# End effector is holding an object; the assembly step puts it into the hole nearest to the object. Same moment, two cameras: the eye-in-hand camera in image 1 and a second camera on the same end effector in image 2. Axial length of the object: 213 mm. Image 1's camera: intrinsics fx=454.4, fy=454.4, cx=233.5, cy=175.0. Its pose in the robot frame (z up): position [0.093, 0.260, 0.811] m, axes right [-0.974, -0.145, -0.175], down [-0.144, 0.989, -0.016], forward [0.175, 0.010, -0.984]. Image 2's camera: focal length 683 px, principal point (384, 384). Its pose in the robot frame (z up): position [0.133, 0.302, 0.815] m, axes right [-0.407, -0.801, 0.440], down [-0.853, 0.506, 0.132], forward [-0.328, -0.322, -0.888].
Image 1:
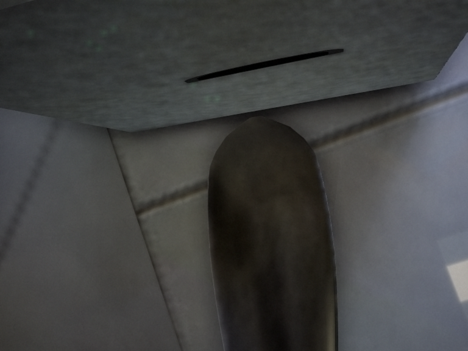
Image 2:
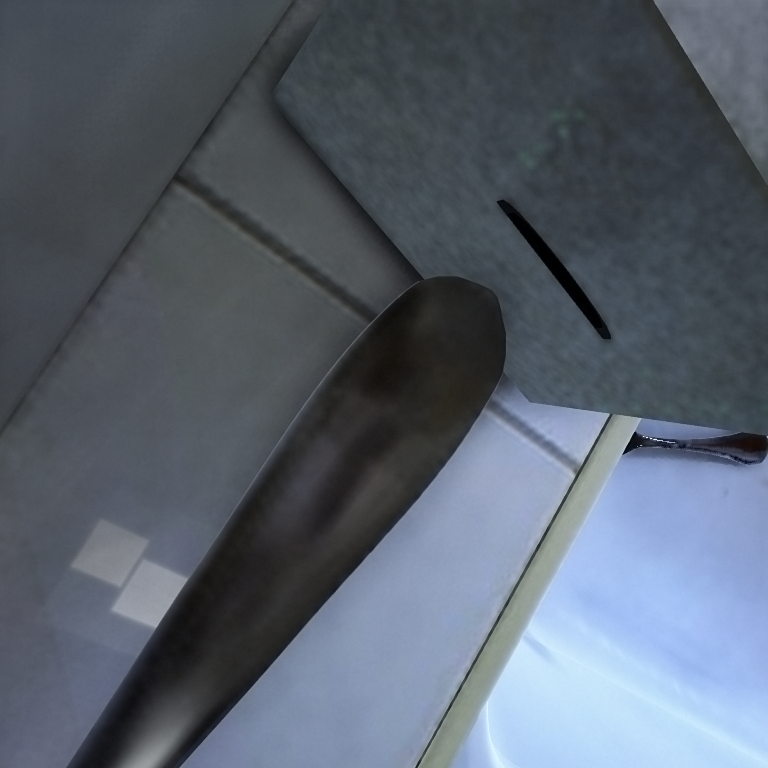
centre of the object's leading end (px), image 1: (255, 117)
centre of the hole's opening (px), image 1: (259, 65)
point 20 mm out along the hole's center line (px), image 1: (275, 189)
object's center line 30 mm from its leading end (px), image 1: (274, 293)
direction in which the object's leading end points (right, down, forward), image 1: [-0.10, -0.98, 0.17]
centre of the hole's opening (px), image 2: (559, 271)
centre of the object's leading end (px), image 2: (490, 293)
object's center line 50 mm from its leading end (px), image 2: (267, 576)
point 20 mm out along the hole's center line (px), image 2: (469, 373)
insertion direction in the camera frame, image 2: [0.66, -0.72, 0.22]
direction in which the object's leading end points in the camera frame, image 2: [0.59, -0.73, 0.34]
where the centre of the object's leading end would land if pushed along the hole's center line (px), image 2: (520, 259)
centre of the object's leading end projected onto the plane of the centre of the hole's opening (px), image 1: (249, 77)
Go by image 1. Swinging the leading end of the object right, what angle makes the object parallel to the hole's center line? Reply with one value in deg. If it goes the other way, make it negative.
-1
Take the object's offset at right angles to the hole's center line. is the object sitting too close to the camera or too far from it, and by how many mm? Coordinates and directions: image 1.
too far from the camera, 6.9 mm
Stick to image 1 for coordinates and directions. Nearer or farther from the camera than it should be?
farther
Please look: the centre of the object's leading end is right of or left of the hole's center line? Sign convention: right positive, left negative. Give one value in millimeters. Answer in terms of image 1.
-1.8
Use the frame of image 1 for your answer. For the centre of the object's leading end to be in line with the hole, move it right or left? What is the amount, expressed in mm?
right, 1.8 mm
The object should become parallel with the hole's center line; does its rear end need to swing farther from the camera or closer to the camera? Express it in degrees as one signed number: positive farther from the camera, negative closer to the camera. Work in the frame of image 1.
+8
